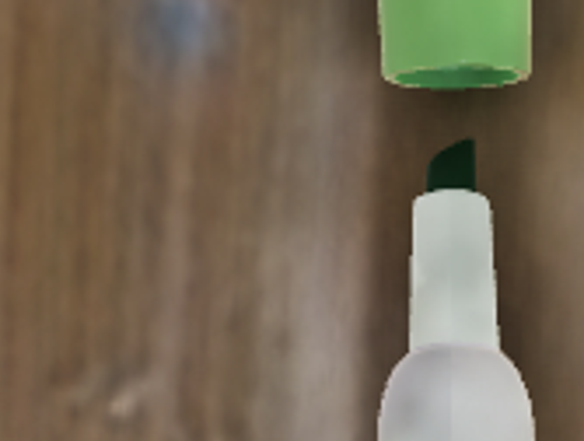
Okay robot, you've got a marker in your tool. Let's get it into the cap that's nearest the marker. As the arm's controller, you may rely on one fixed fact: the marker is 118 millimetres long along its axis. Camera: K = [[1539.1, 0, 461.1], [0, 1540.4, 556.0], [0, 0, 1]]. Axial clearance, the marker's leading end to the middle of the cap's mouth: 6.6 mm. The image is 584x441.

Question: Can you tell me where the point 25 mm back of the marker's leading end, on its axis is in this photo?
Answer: (463, 372)

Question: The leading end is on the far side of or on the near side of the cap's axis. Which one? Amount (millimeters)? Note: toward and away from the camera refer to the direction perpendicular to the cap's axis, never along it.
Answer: Hard to tell from this view: somewhere between 9.0 mm to the near side and 1.0 mm to the far side. A closer look or another angle would help.

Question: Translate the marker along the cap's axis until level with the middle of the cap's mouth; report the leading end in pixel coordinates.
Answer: (457, 74)

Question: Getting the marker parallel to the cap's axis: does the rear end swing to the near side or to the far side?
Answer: far side

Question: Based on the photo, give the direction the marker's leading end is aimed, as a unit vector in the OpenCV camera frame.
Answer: [-0.02, -0.99, 0.10]

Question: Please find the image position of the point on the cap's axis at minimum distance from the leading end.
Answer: (458, 141)

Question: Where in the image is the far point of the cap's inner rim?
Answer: (457, 87)

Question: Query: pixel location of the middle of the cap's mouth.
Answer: (456, 77)

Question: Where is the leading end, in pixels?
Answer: (458, 139)

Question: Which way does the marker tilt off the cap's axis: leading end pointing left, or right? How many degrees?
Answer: 0°

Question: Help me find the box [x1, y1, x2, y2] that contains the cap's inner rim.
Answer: [393, 66, 520, 87]
